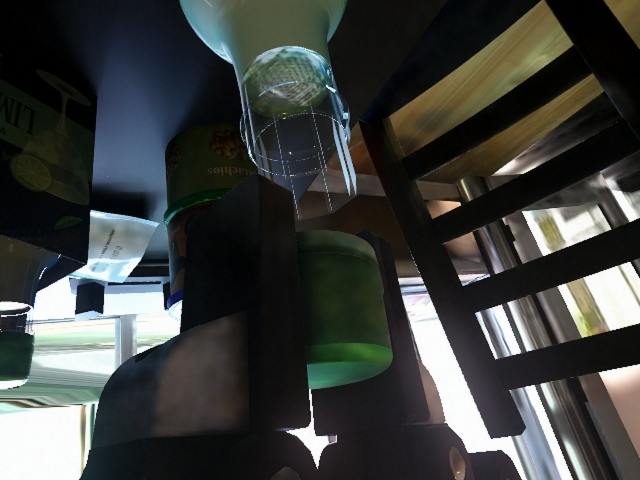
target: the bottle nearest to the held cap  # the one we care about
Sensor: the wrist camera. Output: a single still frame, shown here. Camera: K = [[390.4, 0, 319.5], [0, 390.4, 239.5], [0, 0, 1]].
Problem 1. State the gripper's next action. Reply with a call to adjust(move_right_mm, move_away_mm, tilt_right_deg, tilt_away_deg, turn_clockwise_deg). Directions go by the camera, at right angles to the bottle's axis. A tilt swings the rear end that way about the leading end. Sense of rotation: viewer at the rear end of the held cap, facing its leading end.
adjust(3.4, 2.3, 4, 6, 0)
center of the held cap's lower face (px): [308, 264]
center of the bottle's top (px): [311, 196]
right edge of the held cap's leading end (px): [375, 255]
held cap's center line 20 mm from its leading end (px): [320, 373]
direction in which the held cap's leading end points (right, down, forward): [-0.11, -0.86, 0.49]
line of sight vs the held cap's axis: 64 degrees
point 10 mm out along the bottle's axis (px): [320, 239]
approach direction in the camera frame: [-0.19, -0.90, 0.39]
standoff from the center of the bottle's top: 15.5 mm
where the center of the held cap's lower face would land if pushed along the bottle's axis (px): [294, 194]
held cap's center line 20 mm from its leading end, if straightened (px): [329, 373]
